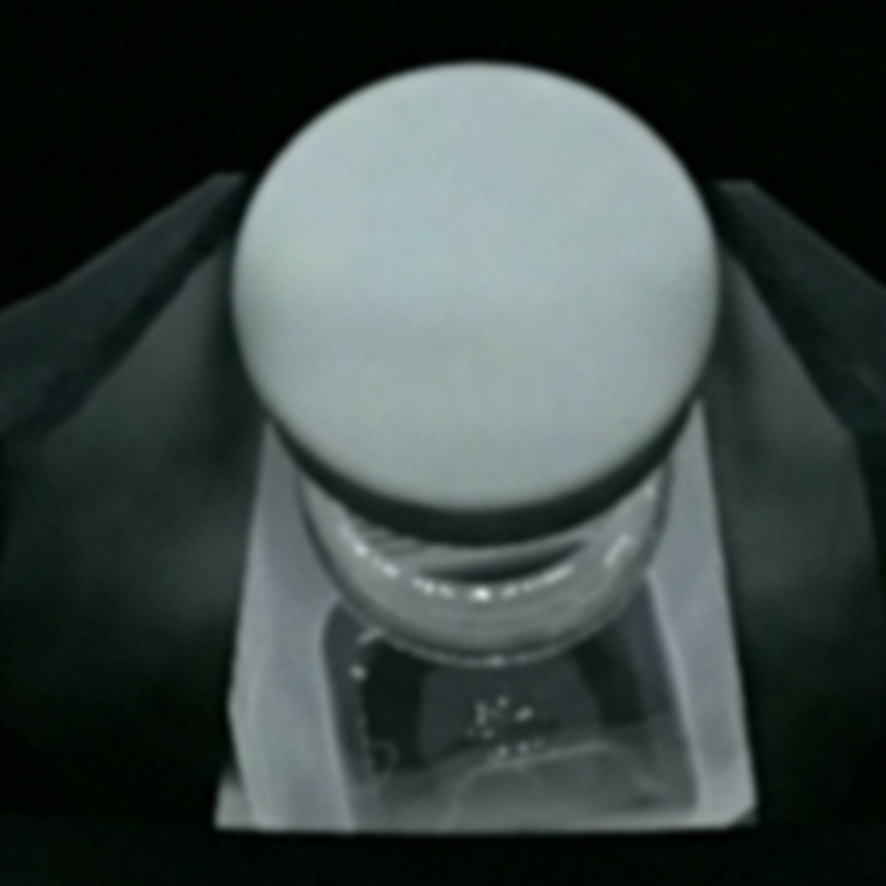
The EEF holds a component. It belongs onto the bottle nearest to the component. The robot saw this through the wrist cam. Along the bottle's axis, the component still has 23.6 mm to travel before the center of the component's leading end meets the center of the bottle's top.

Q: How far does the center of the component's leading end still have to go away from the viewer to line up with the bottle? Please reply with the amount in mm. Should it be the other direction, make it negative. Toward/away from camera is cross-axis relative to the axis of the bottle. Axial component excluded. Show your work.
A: Bottom at (478, 327), bottle at (478, 430)
Gap along the axis ≈ 23.6 mm
Pushed straight on, it lands at (485, 414)
Its miss has a component of 14.5 px away from the viewer
Scale that way ≈ 9.43 px/mm
Offset = 14.5 / 9.43 = 1.5 mm
So: -1.5

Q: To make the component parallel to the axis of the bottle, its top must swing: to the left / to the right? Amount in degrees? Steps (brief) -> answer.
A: Bottom at (478, 327)
10 mm back along its center line: (475, 282)
If it were straight, that would be at (475, 282)
The difference has a component of 0.3 px to the right
At about 12.37 px/mm, that's 0.3 / 12.37 = 0.0 mm
Its top leans asin(0.0 / 10) = 0° that way
So: 0°

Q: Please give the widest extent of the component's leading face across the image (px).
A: 456 px

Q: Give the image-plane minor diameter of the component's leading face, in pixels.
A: 421 px

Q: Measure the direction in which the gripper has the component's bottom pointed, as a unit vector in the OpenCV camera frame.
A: [-0.01, 0.53, 0.85]
